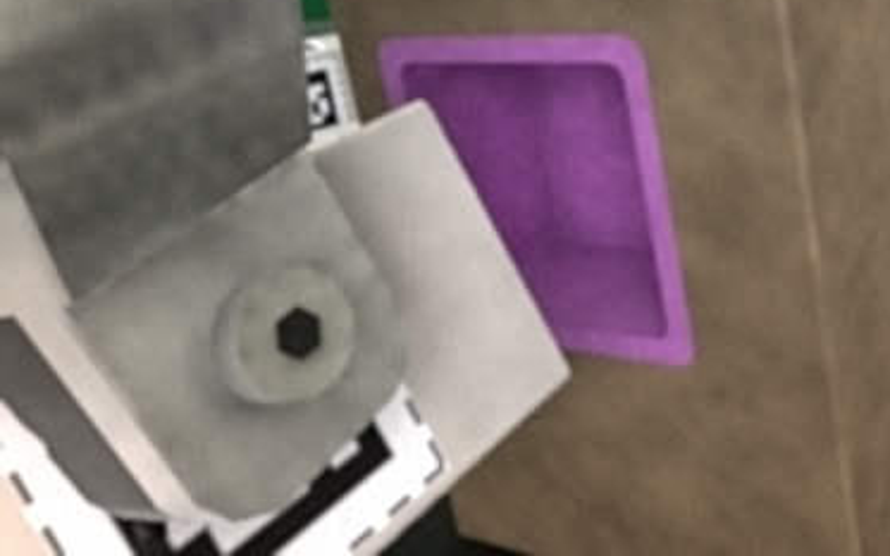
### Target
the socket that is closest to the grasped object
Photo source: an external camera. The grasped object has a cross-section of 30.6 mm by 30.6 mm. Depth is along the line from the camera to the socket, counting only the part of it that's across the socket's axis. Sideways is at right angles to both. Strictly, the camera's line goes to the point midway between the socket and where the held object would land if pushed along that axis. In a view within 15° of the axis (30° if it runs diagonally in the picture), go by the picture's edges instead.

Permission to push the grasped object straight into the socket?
No. Twist the grasped object 20° clockwise, as seen from its back end. Then slide it straight in.
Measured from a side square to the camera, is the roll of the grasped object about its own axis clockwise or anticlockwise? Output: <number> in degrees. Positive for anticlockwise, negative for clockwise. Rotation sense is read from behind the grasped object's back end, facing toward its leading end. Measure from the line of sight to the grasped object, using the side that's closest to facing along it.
-8
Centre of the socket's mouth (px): (530, 198)
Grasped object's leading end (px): (408, 272)
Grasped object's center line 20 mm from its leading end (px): (242, 380)
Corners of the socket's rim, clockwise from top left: (397, 61), (621, 61), (671, 342), (455, 311)
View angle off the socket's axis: 47°
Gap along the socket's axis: 19.2 mm
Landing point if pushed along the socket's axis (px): (529, 200)
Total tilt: 2°
